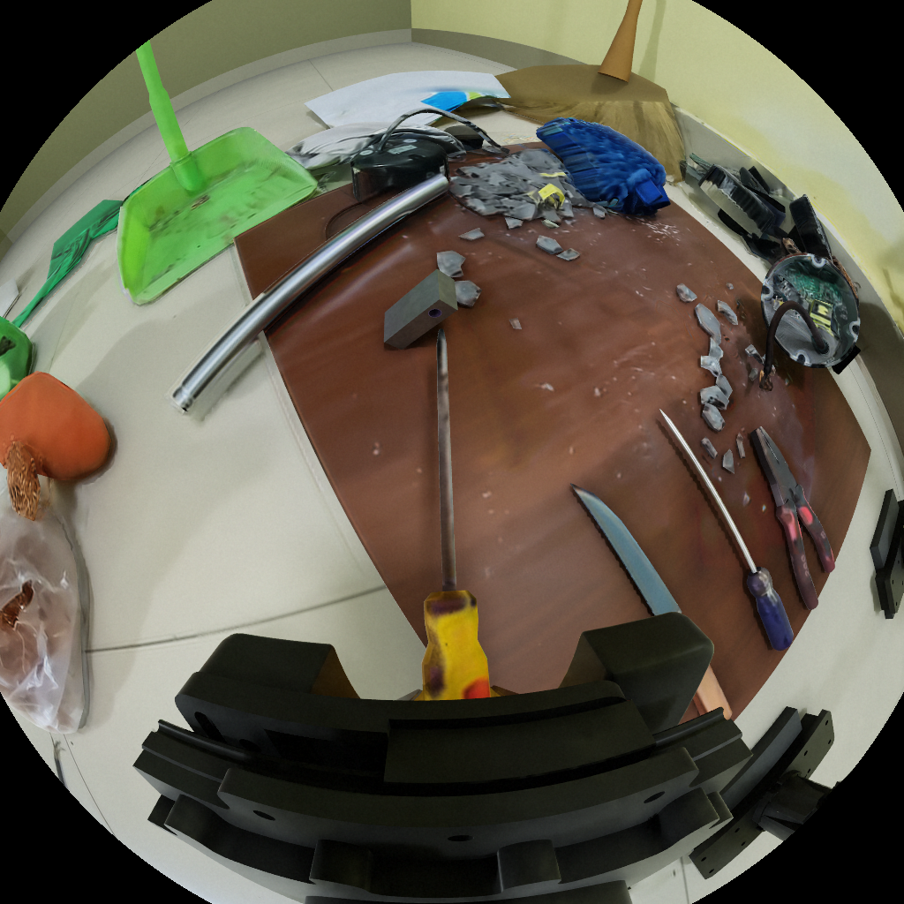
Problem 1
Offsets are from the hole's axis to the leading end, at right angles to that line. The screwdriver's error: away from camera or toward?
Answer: Toward the camera.
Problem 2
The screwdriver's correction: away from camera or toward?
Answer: Away from the camera.
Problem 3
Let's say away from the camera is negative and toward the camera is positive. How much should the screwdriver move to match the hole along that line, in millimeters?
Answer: -3.0 mm
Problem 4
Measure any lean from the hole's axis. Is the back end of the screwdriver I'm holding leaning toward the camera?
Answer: Yes.
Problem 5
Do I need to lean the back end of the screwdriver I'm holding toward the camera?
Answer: No.
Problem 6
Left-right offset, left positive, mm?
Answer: -3.2 mm
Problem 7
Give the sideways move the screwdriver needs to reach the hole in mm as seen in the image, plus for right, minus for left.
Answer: -3.2 mm
